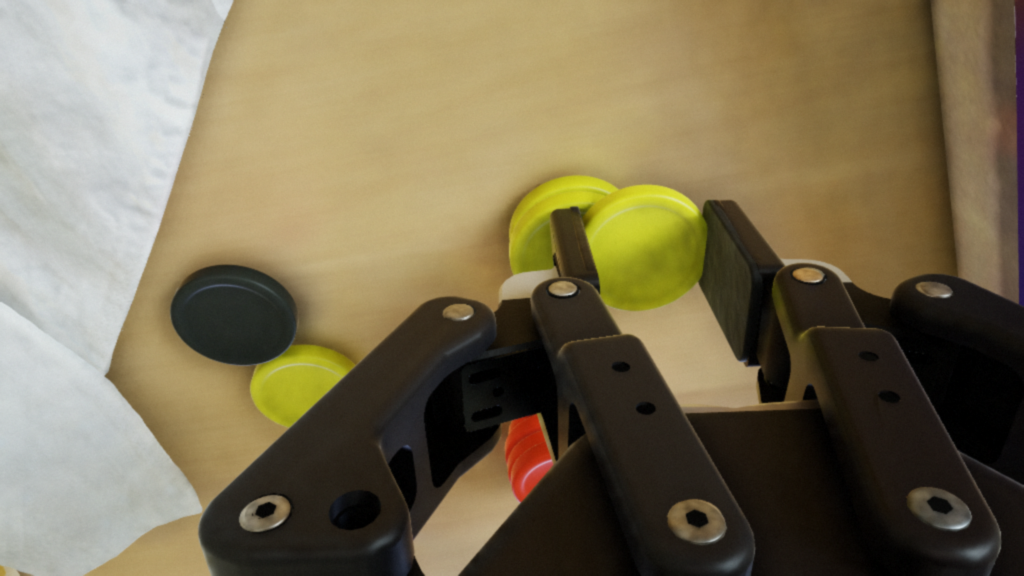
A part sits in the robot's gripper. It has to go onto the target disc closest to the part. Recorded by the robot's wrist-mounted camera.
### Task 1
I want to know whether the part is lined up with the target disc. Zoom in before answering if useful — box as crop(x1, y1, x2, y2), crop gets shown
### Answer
crop(440, 40, 840, 440)
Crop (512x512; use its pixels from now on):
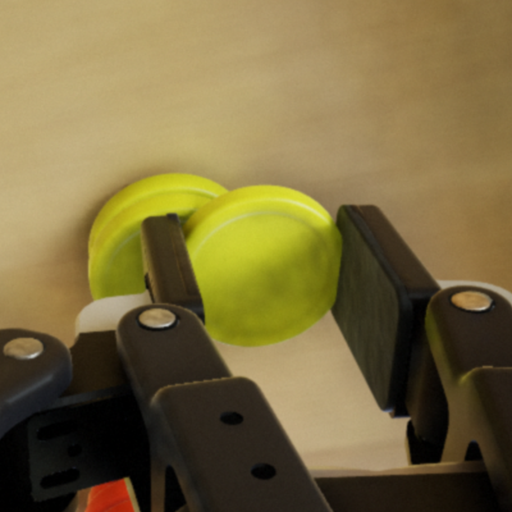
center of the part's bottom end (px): (254, 261)
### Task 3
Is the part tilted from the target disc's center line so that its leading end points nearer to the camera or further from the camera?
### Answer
further
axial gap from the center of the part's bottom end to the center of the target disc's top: 1.8 mm
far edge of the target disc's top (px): (192, 340)
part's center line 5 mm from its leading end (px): (259, 275)
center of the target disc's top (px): (173, 279)
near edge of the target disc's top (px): (152, 211)
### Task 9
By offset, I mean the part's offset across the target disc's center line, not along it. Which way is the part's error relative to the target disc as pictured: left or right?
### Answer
Right
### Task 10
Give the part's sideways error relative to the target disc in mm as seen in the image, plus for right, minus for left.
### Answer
+15.2 mm
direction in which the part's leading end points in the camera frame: [-0.02, -0.55, 0.84]
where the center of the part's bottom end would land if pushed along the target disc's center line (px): (252, 256)
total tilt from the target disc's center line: 6°
